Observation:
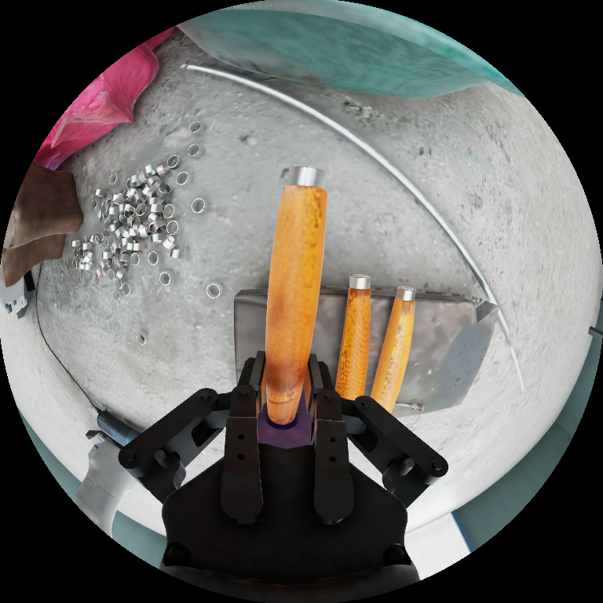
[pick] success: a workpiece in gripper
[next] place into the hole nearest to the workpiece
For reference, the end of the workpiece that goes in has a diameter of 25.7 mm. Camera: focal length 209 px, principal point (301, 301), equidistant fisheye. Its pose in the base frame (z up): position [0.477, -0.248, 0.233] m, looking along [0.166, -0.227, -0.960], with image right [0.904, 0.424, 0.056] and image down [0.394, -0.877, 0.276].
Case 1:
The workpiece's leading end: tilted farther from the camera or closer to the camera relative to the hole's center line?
Farther

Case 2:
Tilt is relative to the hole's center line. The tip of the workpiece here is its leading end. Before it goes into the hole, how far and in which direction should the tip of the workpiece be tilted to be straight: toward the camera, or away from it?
9° toward the camera

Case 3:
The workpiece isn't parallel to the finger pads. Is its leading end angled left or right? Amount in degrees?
1° left

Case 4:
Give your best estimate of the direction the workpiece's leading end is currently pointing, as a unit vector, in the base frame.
[0.32, -0.93, -0.15]

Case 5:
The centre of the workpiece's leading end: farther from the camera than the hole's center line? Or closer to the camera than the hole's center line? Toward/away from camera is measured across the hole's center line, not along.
Farther

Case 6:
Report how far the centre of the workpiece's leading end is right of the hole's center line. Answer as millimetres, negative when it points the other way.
-0.4

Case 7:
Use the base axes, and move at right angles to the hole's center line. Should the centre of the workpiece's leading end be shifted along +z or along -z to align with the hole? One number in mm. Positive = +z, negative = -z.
2.0

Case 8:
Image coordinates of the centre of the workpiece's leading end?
(281, 414)

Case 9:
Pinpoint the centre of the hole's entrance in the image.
(281, 417)

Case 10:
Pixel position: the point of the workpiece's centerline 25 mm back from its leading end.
(283, 396)

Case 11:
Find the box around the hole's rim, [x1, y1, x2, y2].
[265, 406, 298, 429]

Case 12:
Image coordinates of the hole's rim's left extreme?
(265, 415)

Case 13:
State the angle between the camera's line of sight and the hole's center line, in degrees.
42

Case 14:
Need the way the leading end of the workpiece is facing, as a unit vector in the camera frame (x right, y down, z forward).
[-0.11, 0.91, 0.41]

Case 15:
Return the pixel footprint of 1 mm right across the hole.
1.2

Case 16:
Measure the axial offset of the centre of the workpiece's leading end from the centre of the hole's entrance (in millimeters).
1.7

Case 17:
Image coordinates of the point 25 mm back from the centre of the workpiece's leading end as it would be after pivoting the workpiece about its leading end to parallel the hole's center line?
(283, 393)

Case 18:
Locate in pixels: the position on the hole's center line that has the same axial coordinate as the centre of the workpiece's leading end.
(282, 416)

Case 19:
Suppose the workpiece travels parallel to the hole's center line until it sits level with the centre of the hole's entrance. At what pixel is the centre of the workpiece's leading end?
(281, 415)
